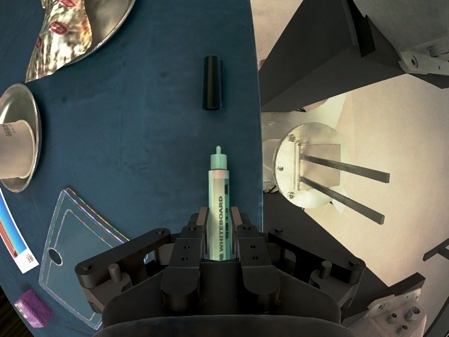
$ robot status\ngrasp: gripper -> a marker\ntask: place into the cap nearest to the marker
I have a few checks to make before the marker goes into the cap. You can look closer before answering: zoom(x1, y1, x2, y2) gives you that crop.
zoom(140, 100, 280, 240)
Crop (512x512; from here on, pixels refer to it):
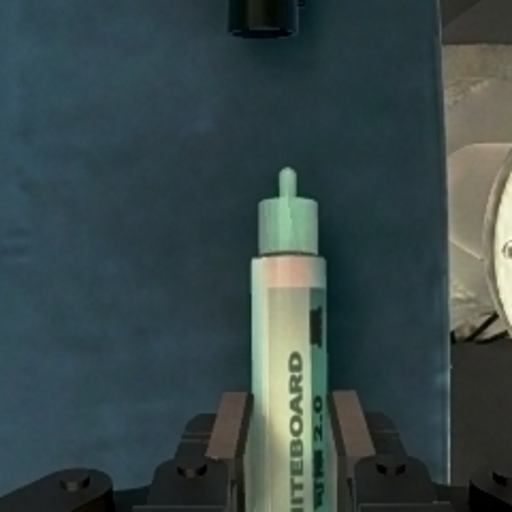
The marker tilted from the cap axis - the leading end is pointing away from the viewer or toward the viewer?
Away
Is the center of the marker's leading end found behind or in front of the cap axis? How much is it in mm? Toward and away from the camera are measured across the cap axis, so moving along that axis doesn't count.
Hard to tell from this view: probably between 9.0 mm in front and 5.0 mm behind. A closer look or another angle would help.
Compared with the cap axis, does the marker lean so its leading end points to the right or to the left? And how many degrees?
0°
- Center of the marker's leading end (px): (287, 167)
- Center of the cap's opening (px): (262, 33)
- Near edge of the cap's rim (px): (261, 29)
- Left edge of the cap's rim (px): (231, 34)
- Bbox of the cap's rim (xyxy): [231, 29, 293, 38]
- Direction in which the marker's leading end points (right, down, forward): [-0.01, -0.99, 0.12]
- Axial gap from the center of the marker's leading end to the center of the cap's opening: 30.2 mm
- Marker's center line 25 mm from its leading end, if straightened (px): (289, 280)
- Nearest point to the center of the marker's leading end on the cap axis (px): (263, 167)
